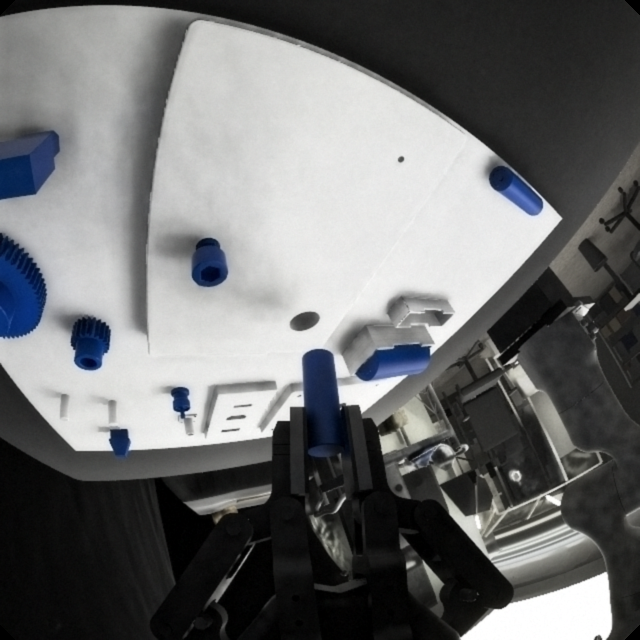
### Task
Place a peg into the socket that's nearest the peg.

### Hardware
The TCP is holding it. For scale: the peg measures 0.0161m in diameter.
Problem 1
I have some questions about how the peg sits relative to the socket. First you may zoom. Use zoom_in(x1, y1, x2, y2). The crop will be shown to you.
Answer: zoom_in(250, 280, 460, 490)
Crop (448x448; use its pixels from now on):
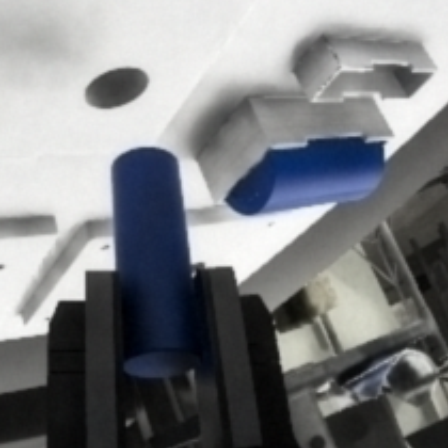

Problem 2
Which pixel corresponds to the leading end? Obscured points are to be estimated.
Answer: (144, 167)

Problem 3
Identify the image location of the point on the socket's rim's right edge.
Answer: (148, 77)

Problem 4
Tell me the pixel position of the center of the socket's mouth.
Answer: (116, 89)

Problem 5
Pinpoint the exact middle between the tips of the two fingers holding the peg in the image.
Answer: (157, 319)

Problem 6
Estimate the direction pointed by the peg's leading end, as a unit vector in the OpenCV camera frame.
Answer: [-0.07, -0.71, 0.70]

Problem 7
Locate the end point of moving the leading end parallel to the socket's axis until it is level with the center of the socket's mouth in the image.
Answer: (116, 89)

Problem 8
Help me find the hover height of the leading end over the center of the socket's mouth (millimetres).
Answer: 23.1

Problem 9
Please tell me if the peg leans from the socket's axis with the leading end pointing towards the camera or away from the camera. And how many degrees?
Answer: 12° away

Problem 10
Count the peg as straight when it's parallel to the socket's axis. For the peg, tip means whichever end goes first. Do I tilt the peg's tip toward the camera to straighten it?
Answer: Yes.

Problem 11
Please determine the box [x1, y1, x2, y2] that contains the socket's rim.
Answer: [84, 67, 148, 108]

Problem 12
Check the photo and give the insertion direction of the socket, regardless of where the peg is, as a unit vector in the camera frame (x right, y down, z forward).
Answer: [-0.31, -0.78, 0.54]

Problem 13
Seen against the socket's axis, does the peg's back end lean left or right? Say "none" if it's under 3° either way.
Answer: Left

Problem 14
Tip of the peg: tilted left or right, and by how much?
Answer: Right by 12°

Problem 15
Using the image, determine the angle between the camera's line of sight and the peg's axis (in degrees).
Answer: 53

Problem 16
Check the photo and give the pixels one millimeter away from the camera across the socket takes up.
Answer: 2.2

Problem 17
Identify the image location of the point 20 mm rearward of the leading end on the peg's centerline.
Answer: (151, 239)
